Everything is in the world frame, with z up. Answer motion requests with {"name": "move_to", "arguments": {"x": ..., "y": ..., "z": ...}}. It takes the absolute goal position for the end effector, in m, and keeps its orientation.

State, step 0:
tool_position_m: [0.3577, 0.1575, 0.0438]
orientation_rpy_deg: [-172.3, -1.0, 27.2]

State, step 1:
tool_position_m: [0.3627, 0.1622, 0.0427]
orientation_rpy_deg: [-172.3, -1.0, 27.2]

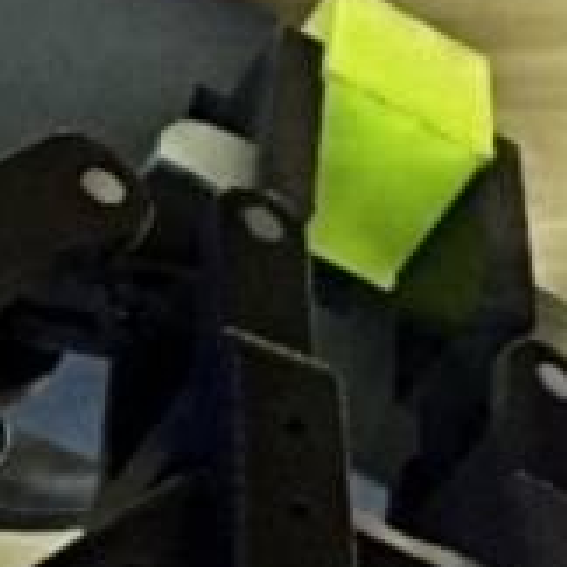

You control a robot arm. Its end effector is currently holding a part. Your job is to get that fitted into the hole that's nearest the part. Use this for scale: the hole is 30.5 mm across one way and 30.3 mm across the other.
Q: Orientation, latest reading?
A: [-172.3, -1.0, 27.2]
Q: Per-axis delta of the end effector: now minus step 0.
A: [0.0050, 0.0047, -0.0011]
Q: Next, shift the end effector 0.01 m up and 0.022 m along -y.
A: {"name": "move_to", "arguments": {"x": 0.3627, "y": 0.1402, "z": 0.0527}}
